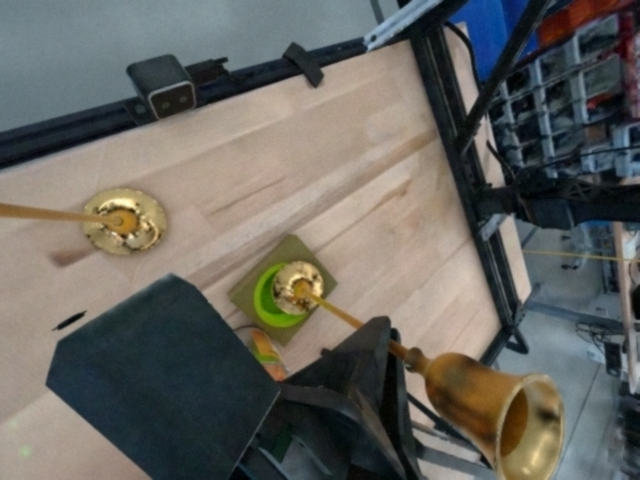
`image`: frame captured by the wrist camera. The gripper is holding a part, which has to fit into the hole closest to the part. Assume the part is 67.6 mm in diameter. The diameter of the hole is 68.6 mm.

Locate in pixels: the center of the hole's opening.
[287, 294]

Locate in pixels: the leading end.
[298, 287]

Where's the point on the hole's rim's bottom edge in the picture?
[287, 321]

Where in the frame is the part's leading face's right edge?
[322, 284]

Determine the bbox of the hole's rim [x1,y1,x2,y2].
[260, 267, 311, 321]

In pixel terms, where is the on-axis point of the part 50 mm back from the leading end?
[310, 295]

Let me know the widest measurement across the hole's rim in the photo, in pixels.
56 px

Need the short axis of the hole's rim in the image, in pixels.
49 px

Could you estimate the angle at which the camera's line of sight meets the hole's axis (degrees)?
24.7 deg

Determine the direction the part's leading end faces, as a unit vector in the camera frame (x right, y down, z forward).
[-0.36, 0.03, 0.93]

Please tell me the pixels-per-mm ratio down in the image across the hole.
0.8

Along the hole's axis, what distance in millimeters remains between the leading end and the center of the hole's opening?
Can't tell exactly at this size: about 0 to 29 mm. A closer look would help.

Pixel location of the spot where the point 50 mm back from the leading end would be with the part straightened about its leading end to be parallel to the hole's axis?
[315, 298]

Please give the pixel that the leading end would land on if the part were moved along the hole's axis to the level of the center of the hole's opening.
[296, 286]

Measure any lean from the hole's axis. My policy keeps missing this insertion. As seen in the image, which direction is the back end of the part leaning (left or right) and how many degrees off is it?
Left, 5.8 degrees

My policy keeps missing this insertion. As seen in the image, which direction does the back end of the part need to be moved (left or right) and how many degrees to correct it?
Right, 5.8 degrees

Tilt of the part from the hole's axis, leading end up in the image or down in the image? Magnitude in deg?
Down, 4.3 deg

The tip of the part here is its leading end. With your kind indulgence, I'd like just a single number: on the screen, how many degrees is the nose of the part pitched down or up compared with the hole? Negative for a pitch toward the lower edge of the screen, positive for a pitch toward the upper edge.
-4.3°

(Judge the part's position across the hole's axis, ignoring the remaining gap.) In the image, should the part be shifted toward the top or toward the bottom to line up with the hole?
Toward the bottom

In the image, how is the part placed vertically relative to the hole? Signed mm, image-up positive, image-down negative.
+8.9 mm
